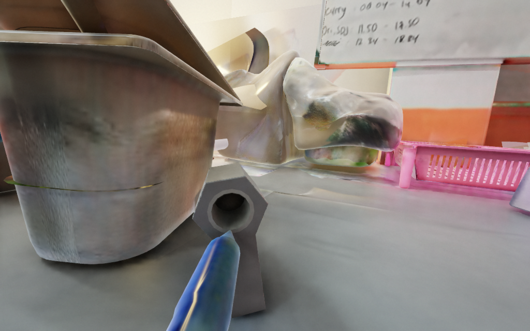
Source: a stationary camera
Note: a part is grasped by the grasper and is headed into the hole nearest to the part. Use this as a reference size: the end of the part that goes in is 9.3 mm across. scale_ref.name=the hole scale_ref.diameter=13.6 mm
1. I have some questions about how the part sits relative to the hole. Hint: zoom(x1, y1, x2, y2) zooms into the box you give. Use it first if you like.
zoom(140, 170, 300, 330)
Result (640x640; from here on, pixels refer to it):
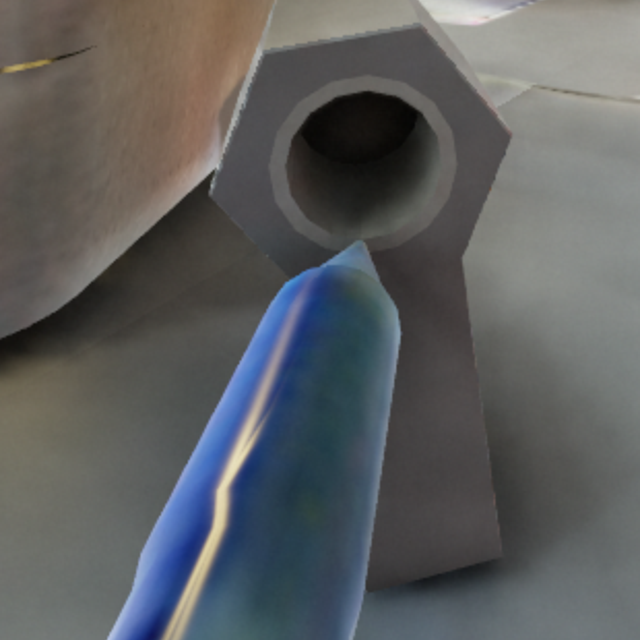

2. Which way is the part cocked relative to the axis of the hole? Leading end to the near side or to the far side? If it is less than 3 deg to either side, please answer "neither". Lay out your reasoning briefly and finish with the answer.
Leading end at [359, 247]
30 mm back along its center line: [307, 420]
If it were straight, that would be at [380, 477]
The difference has a component of 64.6 px to the near side
At about 15.74 px/mm, that's 64.6 / 15.74 = 4.1 mm
Its tail end leans asin(4.1 / 30) = 8° that way, so its leading end points to the far side
=> far side

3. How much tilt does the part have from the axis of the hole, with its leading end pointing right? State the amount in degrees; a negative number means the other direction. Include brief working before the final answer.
Leading end at [359, 247]
30 mm back along its center line: [307, 420]
If it were straight, that would be at [380, 477]
The difference has a component of 66.3 px left
At about 17.96 px/mm, that's 66.3 / 17.96 = 3.7 mm
Its tail end leans asin(3.7 / 30) = 7° that way, so its leading end points right
=> +7

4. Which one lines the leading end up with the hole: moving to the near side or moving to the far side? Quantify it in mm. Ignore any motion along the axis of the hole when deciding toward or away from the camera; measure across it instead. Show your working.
Leading end at [359, 247], hole at [364, 166]
Gap along the axis ≈ 1.2 mm
Pushed straight in, it lands at [359, 241]
Its miss has a component of 73.5 px to the far side
Scale that way ≈ 10.51 px/mm
Offset = 73.5 / 10.51 = 7.0 mm
=> 7.0 mm to the near side
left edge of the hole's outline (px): [285, 177]
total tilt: 11 deg
